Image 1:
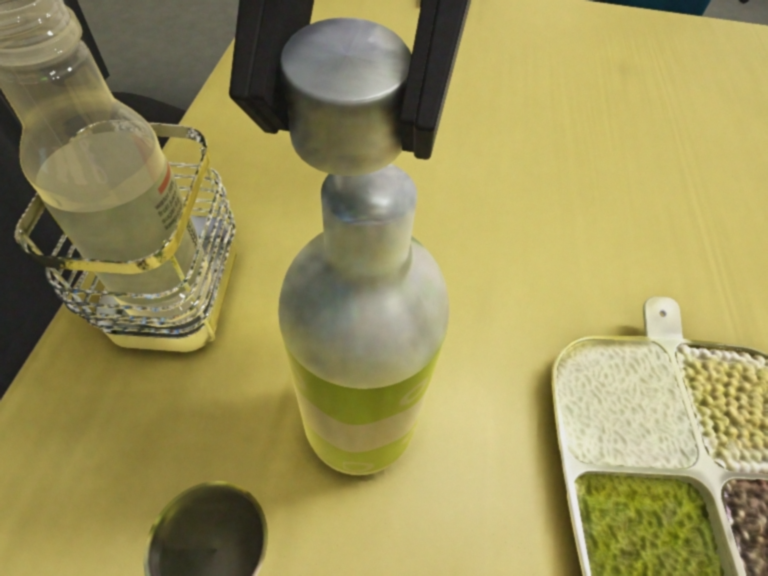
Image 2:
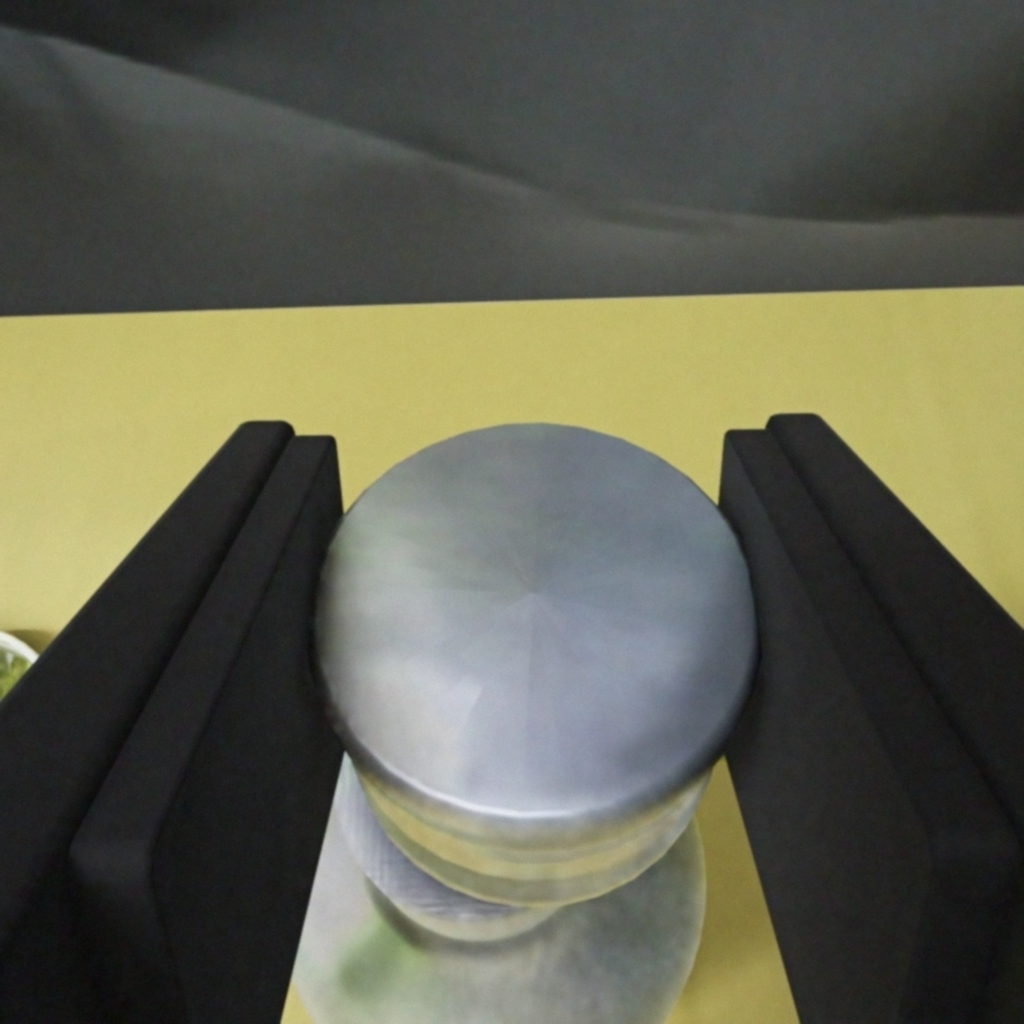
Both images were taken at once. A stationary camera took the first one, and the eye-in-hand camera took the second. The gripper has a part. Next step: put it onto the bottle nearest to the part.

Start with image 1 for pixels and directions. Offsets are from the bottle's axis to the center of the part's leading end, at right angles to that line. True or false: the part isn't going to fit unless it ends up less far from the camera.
True

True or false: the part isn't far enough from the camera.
False

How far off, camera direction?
2 mm too far from the camera.

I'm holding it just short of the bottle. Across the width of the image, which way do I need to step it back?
To the right.

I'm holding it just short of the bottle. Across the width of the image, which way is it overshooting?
To the left.

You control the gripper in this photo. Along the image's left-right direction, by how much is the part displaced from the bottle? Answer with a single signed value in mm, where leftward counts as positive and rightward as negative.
+6 mm

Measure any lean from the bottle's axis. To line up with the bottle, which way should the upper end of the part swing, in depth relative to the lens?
Away from the lens
